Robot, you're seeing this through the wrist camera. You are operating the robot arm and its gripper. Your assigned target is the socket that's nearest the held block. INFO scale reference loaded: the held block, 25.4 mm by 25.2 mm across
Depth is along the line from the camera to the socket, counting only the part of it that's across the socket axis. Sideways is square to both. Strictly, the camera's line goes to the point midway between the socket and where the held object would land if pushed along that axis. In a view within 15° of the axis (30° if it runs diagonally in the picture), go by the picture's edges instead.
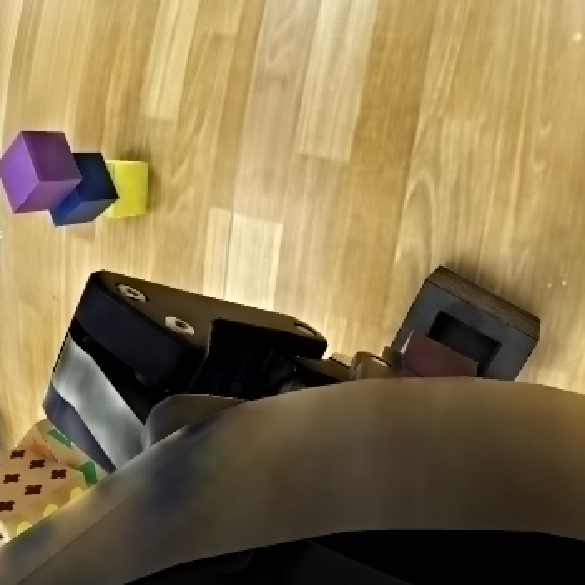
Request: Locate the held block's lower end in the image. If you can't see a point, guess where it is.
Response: (429, 372)

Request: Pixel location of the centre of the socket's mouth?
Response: (454, 355)

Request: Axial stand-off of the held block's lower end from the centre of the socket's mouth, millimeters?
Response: 12.5 mm

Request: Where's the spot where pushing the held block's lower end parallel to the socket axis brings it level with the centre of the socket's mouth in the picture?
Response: (436, 360)

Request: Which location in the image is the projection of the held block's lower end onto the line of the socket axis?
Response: (448, 367)

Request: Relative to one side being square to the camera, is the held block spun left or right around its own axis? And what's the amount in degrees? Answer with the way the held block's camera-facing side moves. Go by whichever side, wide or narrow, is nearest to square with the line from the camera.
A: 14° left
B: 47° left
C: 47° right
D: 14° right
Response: D

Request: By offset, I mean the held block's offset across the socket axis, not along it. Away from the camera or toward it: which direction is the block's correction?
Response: Toward the camera.

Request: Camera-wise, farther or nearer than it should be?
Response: Farther

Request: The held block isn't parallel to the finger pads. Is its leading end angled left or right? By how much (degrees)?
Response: Unclear from this view: probably between 37° left and 6° right. I'd look again from closer, or from another side.

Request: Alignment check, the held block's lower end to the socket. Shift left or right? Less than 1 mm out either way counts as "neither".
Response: right

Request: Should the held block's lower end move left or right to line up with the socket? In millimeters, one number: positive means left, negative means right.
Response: -5.2
